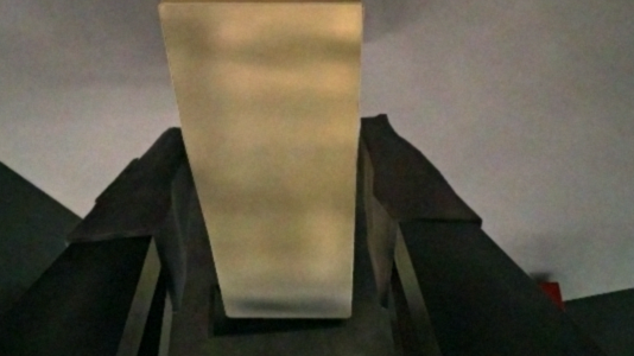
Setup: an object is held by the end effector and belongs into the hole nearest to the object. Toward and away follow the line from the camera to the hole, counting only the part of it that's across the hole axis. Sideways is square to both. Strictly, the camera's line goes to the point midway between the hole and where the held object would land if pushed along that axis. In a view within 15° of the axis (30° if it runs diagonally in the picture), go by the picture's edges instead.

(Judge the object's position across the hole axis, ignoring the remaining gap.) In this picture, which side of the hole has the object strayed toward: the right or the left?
It has strayed toward the right.
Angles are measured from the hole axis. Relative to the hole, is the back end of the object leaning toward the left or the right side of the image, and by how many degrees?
Toward the right side, 11 degrees
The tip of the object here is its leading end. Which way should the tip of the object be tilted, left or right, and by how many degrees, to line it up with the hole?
Right, 11 degrees
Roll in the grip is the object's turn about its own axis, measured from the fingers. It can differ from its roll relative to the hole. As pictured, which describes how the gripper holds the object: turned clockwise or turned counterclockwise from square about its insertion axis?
It's held turned clockwise from square.
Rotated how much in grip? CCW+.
-2°
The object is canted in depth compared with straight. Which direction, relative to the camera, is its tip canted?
Toward the camera
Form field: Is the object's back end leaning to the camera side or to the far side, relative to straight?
The back end leans 3° to the far side.
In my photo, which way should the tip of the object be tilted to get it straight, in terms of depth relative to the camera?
Away from the camera
